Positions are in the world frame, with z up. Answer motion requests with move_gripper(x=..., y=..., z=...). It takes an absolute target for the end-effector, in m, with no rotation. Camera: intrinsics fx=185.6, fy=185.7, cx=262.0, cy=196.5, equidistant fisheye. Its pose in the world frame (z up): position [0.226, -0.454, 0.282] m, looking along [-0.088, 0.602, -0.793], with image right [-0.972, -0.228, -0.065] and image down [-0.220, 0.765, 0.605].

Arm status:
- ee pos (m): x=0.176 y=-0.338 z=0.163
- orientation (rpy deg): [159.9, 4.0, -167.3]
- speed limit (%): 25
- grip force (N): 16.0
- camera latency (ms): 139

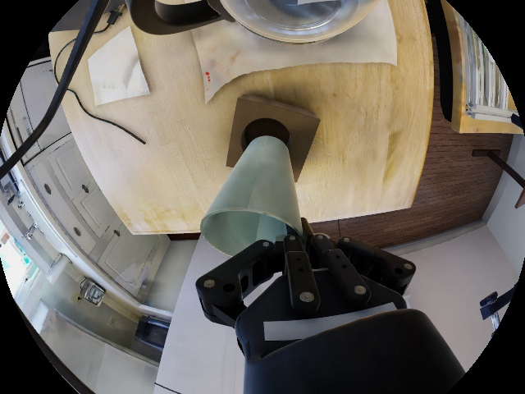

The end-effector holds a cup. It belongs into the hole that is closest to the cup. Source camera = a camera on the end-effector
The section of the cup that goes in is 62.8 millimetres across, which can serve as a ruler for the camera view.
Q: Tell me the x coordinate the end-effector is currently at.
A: 0.176
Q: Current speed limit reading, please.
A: 25%
